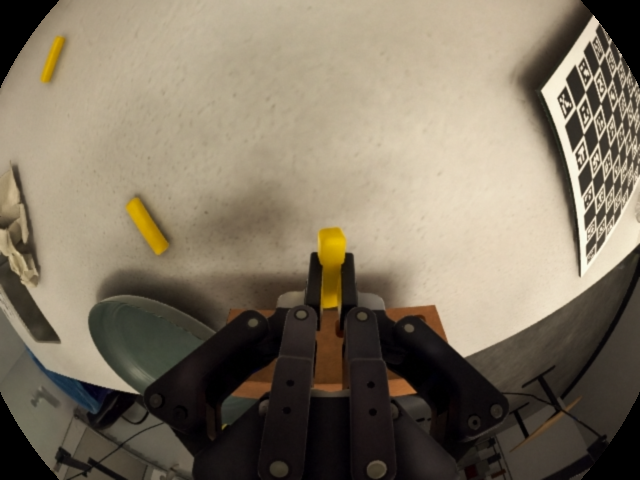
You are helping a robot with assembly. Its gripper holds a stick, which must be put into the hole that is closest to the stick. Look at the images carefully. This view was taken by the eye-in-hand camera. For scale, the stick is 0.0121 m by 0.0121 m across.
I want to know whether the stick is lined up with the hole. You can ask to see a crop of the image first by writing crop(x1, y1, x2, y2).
crop(270, 240, 380, 350)
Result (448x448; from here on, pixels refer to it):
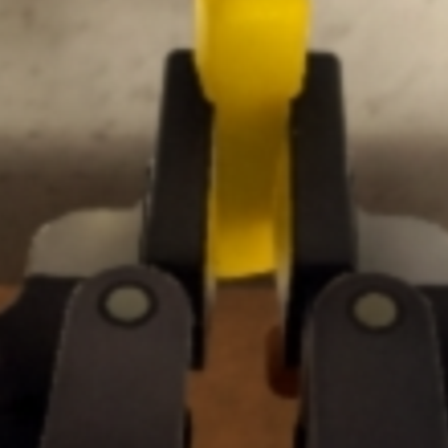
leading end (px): x=237, y=250
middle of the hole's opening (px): x=310, y=359
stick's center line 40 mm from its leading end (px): x=248, y=54
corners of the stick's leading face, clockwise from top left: x=193, y=227, x=265, y=216, x=283, y=274, x=208, y=286
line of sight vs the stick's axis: 36.7°
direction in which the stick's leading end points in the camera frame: [-0.01, 0.78, 0.63]
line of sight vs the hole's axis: 31.0°
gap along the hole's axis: 20.4 mm
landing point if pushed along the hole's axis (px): x=235, y=323
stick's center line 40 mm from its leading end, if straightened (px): x=244, y=53
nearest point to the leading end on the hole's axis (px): x=321, y=289
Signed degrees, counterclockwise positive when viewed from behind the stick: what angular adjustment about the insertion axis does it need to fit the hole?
-10.9
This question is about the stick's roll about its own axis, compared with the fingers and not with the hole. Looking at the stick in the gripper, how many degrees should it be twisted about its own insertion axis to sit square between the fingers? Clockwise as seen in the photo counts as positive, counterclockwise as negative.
14.1°
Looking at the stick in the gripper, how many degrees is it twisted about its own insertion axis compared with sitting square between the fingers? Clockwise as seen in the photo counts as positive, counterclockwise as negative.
-14.1°
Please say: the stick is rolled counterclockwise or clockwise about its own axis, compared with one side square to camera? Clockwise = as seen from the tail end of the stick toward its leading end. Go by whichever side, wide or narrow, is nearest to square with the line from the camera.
counterclockwise
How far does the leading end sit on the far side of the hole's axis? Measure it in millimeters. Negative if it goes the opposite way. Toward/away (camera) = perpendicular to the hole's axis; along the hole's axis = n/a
5.8
